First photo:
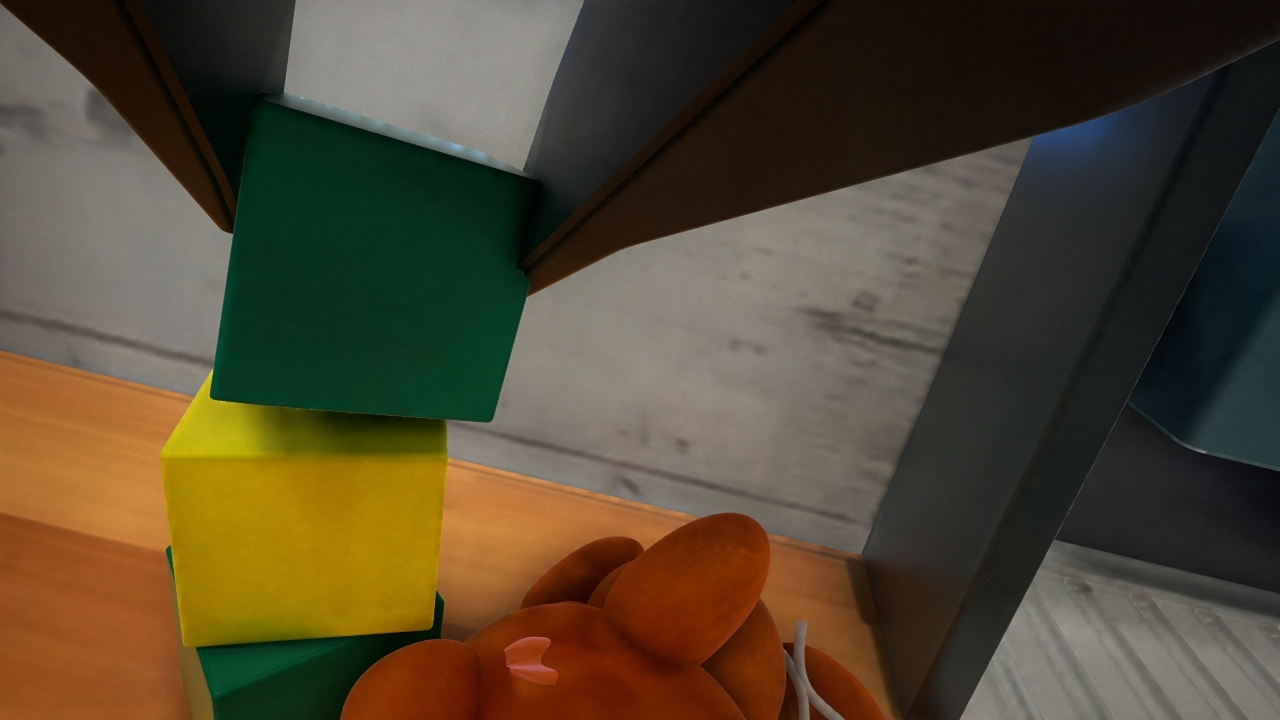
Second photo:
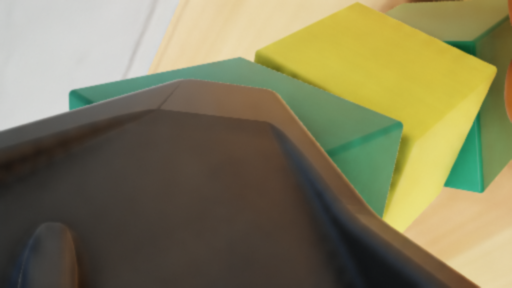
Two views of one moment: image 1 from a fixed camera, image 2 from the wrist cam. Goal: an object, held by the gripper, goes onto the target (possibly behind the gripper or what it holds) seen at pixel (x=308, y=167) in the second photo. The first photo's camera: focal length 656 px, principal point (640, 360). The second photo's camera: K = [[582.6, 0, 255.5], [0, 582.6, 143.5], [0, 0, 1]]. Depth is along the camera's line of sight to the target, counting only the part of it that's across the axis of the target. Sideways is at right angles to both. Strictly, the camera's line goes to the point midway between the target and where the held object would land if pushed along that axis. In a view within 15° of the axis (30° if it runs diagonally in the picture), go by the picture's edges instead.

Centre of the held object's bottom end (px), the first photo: (351, 363)
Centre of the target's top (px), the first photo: (329, 392)
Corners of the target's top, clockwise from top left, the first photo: (228, 338), (446, 351), (449, 456), (154, 453)
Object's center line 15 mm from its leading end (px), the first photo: (375, 249)
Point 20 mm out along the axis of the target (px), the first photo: (329, 244)
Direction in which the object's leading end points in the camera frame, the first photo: [-0.30, 0.92, 0.26]
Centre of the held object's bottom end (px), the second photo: (300, 176)
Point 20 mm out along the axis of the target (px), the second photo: (221, 232)
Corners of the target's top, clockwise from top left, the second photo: (253, 48), (415, 140), (360, 279), (232, 186)
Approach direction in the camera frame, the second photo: [0.65, -0.42, 0.63]
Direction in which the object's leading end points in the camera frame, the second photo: [0.70, -0.24, 0.67]
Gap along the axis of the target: 5.3 mm
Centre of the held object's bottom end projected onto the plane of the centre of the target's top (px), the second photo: (321, 160)
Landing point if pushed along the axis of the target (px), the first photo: (350, 400)
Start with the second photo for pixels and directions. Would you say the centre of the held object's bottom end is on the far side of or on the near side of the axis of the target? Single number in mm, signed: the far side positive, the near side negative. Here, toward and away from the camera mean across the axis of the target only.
-3.3
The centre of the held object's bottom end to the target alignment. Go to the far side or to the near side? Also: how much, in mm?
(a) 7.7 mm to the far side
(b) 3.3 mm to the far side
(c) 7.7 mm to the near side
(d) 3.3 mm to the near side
b
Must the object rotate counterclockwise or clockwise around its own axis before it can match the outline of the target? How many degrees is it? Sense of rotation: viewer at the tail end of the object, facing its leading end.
11° clockwise
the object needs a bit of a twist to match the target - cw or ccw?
cw
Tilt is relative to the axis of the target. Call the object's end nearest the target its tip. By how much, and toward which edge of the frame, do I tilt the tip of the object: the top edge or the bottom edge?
10° toward the top edge
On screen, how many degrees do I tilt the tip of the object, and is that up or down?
10°, up
